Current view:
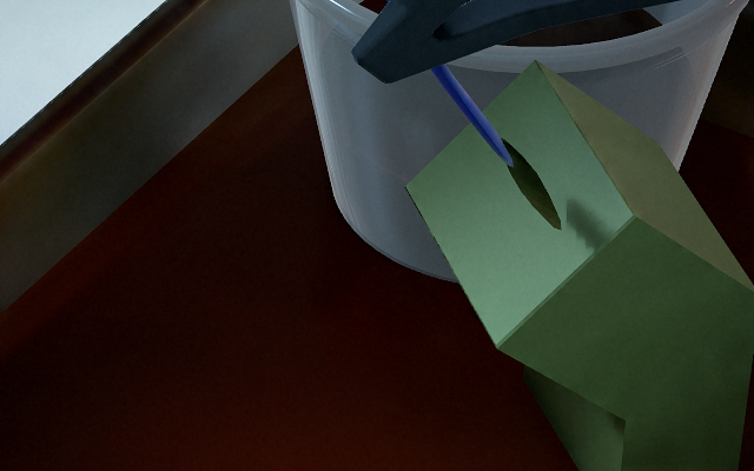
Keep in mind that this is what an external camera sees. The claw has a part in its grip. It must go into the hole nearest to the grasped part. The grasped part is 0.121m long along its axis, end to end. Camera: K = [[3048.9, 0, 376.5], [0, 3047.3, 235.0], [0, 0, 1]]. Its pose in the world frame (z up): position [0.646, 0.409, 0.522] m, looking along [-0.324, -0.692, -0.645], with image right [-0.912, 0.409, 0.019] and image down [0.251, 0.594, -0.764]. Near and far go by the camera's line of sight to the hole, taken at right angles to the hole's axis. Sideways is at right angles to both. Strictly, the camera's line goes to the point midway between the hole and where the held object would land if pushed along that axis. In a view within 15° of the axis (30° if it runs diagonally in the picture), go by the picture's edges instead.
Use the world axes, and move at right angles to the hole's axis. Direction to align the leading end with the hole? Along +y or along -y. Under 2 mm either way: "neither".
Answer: -y
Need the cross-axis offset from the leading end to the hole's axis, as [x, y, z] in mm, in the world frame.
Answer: [4.2, -5.5, -4.2]
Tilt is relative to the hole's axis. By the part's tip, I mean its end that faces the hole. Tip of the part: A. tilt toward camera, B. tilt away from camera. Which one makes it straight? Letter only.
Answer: A
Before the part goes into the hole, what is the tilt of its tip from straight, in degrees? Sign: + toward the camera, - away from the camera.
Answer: -19°
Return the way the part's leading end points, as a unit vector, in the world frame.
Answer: [-0.48, -0.26, -0.84]
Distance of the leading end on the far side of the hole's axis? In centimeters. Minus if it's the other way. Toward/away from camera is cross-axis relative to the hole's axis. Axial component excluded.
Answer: -0.7
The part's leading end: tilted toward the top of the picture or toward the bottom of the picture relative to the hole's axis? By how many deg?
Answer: 10° down
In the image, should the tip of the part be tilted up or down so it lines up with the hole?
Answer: up
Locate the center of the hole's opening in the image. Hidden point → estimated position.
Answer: [529, 182]
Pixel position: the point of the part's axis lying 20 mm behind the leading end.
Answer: [465, 99]
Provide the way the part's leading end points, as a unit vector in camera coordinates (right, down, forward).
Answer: [0.31, 0.37, 0.88]
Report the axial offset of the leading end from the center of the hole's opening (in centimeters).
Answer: 2.5
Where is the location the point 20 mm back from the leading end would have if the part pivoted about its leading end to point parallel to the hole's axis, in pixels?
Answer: [436, 100]
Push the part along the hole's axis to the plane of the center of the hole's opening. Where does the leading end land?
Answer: [557, 177]
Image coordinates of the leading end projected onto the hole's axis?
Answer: [462, 140]
